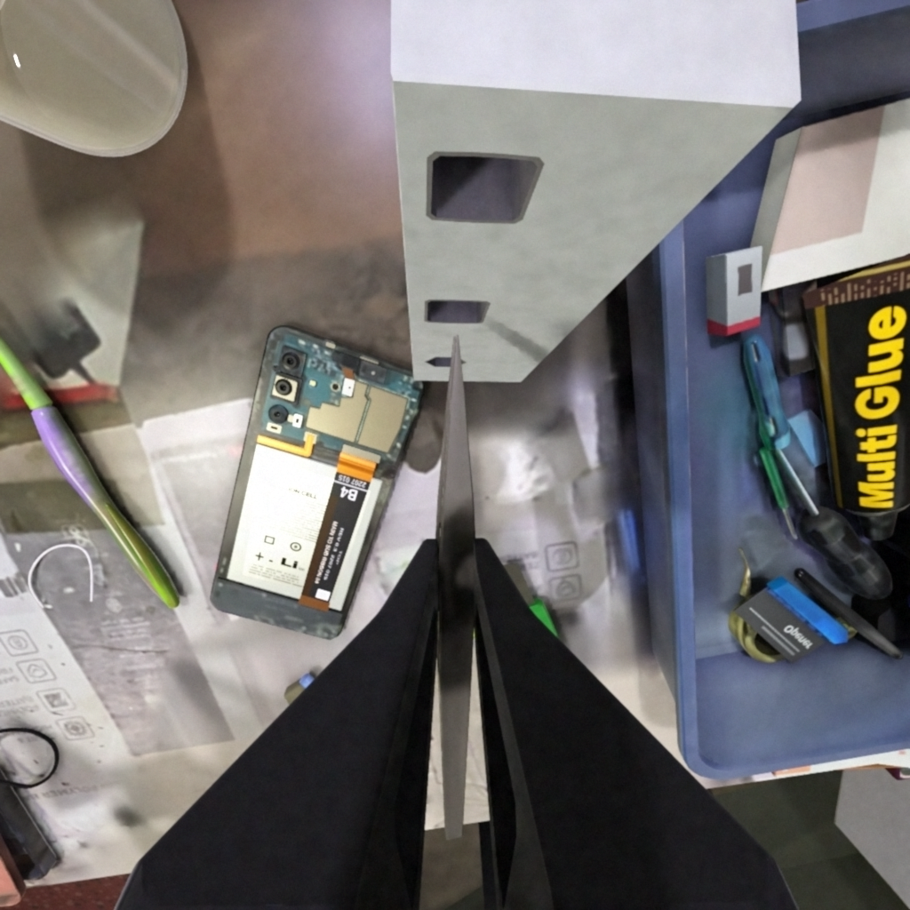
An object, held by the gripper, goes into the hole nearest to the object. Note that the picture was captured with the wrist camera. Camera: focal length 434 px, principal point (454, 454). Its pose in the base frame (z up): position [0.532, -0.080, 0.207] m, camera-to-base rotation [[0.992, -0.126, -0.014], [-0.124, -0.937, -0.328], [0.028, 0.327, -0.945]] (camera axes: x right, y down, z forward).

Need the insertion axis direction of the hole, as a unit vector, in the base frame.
[0.12, 0.92, -0.38]

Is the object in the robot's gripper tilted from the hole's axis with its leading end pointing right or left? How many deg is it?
0°

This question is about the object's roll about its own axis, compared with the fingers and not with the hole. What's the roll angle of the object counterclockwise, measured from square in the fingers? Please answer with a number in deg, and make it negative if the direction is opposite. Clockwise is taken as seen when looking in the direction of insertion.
-13

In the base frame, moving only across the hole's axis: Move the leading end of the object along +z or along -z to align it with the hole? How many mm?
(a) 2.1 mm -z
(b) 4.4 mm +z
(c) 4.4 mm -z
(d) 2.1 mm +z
c

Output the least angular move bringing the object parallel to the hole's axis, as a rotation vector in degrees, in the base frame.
[-13, 2, 0]

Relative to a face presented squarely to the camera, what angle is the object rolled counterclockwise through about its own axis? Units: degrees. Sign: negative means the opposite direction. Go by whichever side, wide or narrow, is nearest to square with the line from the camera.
-13

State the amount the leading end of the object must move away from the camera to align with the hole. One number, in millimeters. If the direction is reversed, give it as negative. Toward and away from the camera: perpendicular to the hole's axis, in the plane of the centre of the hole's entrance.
4.7

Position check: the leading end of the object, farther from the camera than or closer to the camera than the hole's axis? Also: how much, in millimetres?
closer, 4.7 mm

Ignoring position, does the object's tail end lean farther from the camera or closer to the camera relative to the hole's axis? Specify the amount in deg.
farther, 13°
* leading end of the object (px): (456, 335)
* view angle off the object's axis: 84°
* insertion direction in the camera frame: [0.00, -1.00, 0.06]
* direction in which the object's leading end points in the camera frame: [0.00, -0.99, -0.17]
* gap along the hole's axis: 7.2 mm
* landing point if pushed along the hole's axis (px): (455, 304)
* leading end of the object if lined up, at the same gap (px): (455, 342)
